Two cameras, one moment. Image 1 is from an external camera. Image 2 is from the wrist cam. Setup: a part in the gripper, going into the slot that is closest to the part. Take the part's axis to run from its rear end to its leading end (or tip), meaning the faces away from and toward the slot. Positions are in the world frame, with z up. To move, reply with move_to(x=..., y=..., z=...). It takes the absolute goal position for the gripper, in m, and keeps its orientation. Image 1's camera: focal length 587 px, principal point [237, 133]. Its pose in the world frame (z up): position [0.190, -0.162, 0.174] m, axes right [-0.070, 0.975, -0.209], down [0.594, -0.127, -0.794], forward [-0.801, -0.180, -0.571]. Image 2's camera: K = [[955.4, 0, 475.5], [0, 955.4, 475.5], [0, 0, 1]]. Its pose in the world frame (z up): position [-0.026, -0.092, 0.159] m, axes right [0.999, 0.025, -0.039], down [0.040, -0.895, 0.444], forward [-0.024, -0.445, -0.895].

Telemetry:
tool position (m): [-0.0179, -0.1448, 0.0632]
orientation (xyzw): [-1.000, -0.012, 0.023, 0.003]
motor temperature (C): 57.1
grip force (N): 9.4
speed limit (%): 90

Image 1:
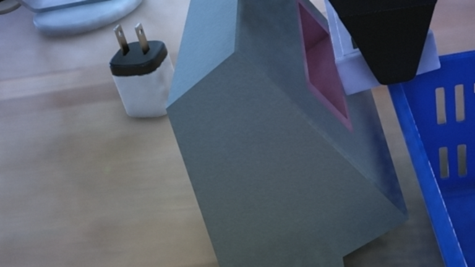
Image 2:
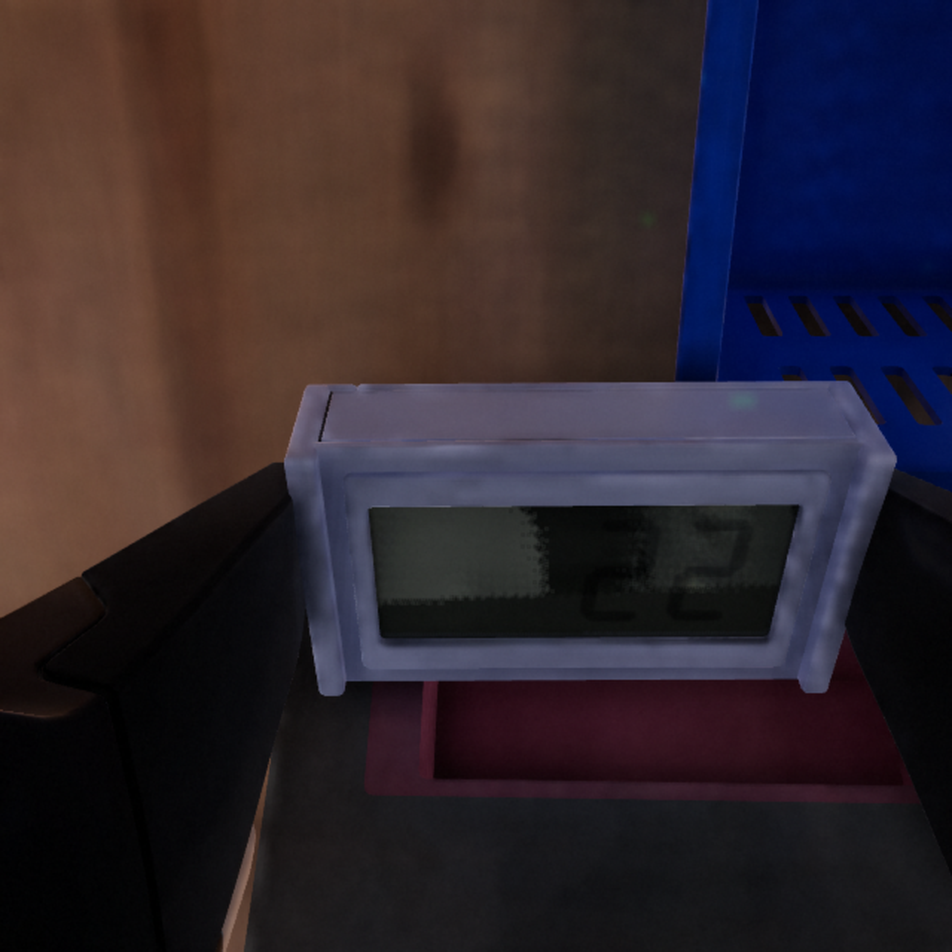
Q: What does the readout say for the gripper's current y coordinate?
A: -0.1448 m

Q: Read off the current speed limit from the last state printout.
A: 90%

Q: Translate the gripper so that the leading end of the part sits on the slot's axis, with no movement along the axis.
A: move_to(x=-0.0038, y=-0.1465, z=0.0671)

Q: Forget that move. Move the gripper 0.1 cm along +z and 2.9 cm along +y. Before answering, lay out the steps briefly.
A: Now at [-0.0179, -0.1448, 0.0632]
Move by [0.0000, 0.0290, 0.0010]
x: -0.0179 + 0.0000 = -0.0179
y: -0.1448 + 0.0290 = -0.1158
z: 0.0632 + 0.0010 = 0.0642
Answer: move_to(x=-0.0179, y=-0.1158, z=0.0642)
